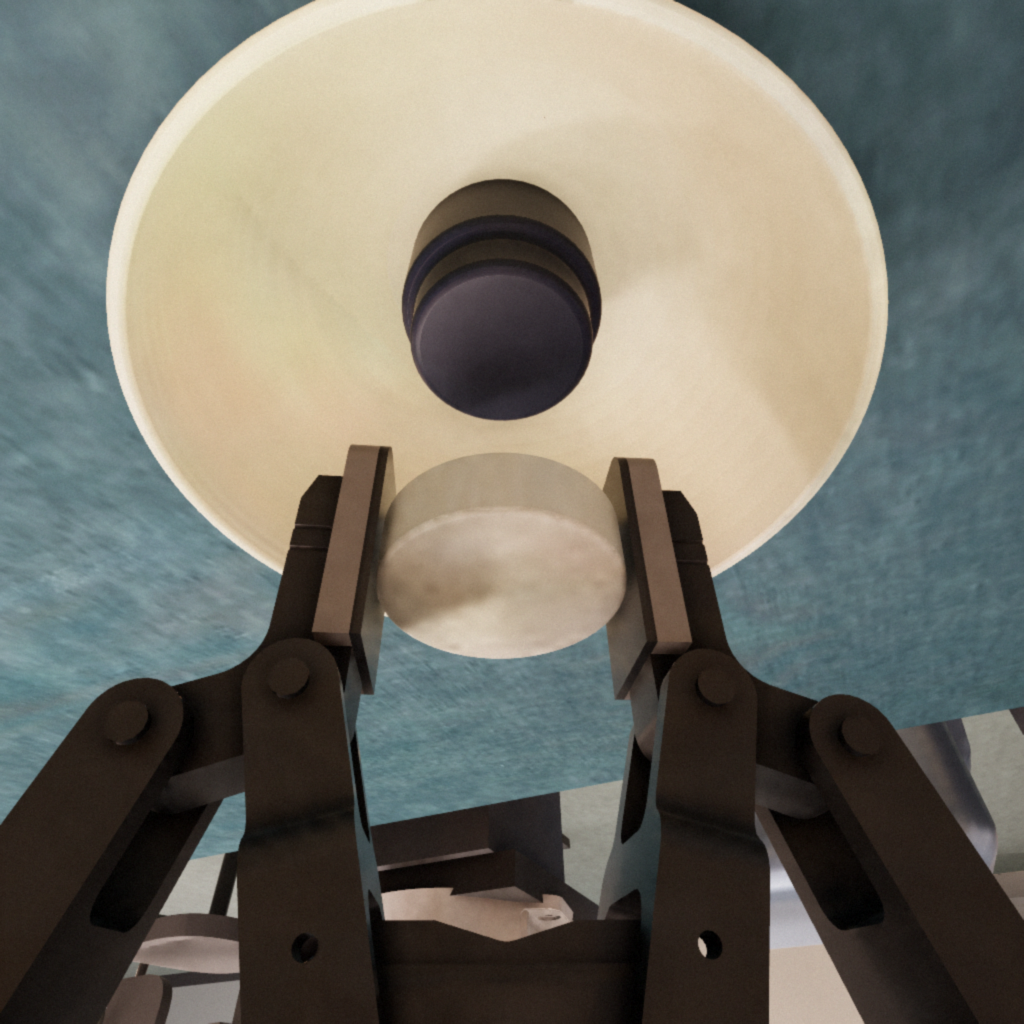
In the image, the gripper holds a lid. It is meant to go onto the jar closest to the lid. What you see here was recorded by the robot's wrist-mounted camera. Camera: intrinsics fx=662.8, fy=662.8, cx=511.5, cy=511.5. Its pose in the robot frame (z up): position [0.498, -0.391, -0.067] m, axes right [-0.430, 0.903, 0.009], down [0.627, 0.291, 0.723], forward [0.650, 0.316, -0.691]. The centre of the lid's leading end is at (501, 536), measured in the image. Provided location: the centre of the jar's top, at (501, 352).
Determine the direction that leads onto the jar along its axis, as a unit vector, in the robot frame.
[0.00, 0.00, -1.00]
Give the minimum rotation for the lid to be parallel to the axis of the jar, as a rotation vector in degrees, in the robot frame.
[1, 0, 0]
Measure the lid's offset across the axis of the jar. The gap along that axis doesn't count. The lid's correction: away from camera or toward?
Toward the camera.
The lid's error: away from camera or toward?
Away from the camera.
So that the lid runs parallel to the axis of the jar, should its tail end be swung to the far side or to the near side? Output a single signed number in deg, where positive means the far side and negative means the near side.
-1
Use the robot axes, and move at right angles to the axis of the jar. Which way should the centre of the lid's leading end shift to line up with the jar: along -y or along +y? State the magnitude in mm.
6.9 mm -y
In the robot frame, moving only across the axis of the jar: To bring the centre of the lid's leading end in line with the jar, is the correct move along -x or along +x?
-x
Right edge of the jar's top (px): (592, 353)
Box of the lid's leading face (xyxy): [384, 449, 617, 603]
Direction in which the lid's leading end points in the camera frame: [-0.02, -0.73, 0.68]
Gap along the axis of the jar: 31.3 mm
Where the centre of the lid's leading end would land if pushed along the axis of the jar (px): (501, 422)
